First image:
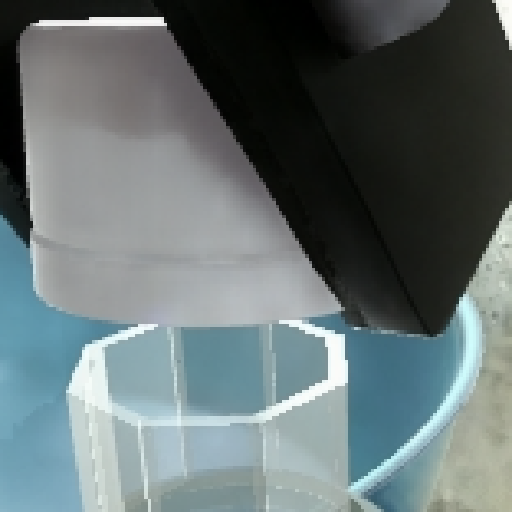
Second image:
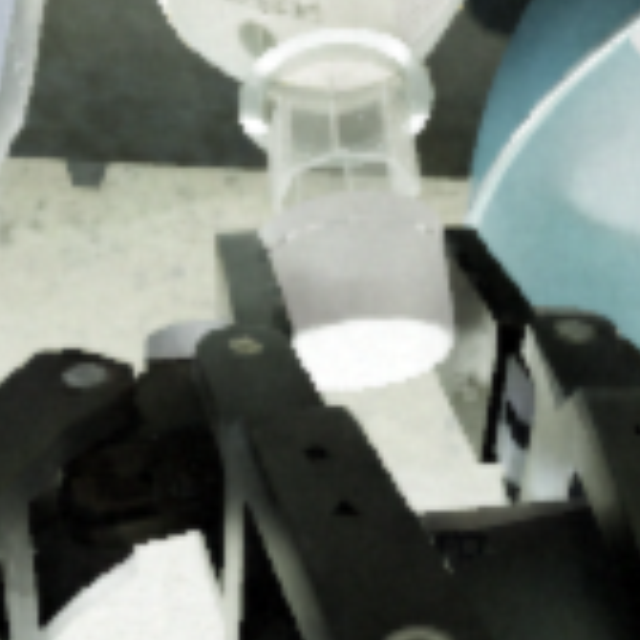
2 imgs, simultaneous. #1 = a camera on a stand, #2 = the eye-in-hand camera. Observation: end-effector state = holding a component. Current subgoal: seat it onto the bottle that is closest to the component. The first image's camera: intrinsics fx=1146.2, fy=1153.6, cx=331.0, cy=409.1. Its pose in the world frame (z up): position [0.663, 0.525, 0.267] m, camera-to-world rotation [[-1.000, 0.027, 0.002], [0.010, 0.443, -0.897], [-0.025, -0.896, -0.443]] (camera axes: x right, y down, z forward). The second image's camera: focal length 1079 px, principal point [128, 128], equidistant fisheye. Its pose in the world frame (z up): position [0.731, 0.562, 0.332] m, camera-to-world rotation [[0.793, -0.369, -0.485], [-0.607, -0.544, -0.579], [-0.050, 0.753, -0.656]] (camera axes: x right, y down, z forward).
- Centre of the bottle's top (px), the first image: [210, 362]
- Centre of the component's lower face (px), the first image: [219, 279]
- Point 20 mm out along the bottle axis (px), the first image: [191, 116]
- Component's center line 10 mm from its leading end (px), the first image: [213, 154]
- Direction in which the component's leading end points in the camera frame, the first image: [0.01, 0.94, 0.34]
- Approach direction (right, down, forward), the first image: [0.03, 0.90, 0.44]
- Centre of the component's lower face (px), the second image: [348, 238]
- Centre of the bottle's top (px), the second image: [345, 197]
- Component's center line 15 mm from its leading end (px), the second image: [358, 326]
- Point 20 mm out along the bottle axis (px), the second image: [355, 306]
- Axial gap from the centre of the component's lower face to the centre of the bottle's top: 6.5 mm
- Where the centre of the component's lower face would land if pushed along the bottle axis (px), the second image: [345, 205]
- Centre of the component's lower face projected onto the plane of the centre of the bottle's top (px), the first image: [224, 353]
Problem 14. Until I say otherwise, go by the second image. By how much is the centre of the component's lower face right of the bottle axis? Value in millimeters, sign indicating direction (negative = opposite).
-0.2
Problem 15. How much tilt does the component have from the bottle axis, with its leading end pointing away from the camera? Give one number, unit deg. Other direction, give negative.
-6
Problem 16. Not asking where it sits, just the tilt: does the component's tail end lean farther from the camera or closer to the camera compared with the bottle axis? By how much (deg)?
Farther, 6 degrees
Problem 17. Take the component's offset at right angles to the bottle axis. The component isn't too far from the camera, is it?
Yes, it is.
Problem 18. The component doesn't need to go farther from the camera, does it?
No, it doesn't.
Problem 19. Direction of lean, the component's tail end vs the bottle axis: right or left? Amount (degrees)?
Right, 2 degrees
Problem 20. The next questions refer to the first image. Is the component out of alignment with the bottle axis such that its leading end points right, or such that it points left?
Left
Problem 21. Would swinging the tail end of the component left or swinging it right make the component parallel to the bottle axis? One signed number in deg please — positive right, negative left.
-2
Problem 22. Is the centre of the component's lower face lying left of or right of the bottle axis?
Right
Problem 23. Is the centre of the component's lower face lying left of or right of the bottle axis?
Right
